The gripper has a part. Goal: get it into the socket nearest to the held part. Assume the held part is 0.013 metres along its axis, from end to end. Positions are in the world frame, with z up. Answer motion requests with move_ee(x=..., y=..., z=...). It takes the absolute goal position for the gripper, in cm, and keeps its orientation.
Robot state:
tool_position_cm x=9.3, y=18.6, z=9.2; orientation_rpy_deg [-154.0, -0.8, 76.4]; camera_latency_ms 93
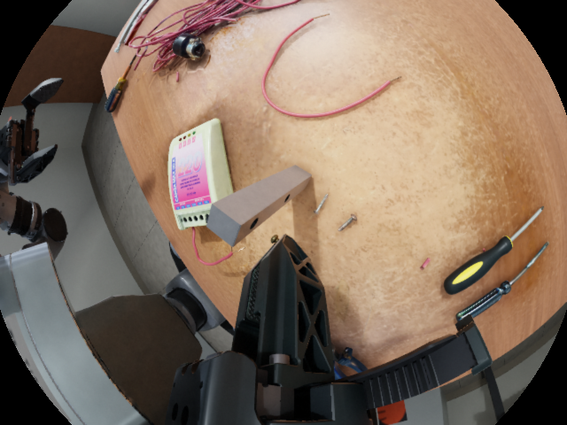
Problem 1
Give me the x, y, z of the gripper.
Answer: x=9.3, y=18.6, z=9.2
